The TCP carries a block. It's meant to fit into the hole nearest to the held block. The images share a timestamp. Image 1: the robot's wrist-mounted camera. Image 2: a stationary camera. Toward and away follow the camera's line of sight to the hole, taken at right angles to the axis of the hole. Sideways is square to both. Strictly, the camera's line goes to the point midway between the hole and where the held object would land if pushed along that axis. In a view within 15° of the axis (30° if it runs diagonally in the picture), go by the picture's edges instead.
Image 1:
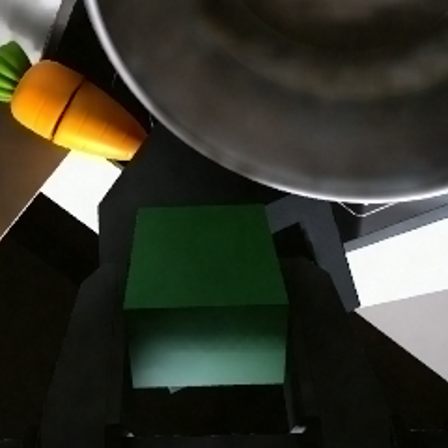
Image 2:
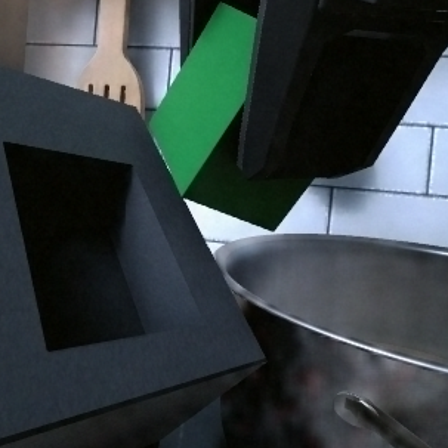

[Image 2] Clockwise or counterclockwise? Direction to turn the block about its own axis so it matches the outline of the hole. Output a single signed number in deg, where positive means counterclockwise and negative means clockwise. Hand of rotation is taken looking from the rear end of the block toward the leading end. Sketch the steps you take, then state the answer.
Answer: Across its leading end, its midline runs from [162, 154] to [244, 190]
Matched to the hole, that would run from [168, 164] to [237, 181]
So it's rolled about 18° clockwise
=> 18
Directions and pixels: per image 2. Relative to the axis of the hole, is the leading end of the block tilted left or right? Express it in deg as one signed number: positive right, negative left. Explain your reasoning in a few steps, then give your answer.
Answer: Leading end at [205, 173]
10 mm back along its center line: [226, 141]
If it were straight, that would be at [229, 145]
The difference has a component of 4.7 px left
At about 4.06 px/mm, that's 4.7 / 4.06 = 1.2 mm
Its rear end leans asin(1.2 / 10) = 7° that way, so its leading end points right
=> 7
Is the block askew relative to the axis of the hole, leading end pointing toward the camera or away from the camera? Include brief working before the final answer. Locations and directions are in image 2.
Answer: If it were straight, the block would be seen about 64° from end-on
It's seen about 73° from end-on
Its rear end leans 73 - 64 = 9° away from the camera, so its leading end points toward the camera
=> Toward
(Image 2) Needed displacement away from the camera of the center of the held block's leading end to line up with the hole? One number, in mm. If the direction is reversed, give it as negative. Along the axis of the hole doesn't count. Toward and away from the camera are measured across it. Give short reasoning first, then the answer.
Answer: Image 2: leading end at [205, 173], hole at [102, 231]
Image 1: leading end at [202, 240], hole at [263, 274]
Let g be the gap along the axis, d the offset away from image 2's camera, and s the offset to the right in image 2
s ≈ 9.3 mm
In image 2 it looks 26.6 mm out along the axis: 0.75 g + 0.66 d - 0.05 s = 26.6
In image 1 it looks -16.4 mm out along the axis: 0.73 g - 0.54 d - 0.42 s = -16.4
Solving: g = 7.2 mm, d = 32.8 mm
=> -32.8
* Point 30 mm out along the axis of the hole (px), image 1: [299, 347]
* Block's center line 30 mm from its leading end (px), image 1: [206, 322]
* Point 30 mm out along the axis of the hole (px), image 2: [192, 115]
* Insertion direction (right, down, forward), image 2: [-0.58, 0.69, 0.43]
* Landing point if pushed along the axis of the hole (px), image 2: [189, 192]
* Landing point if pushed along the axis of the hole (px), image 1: [196, 226]
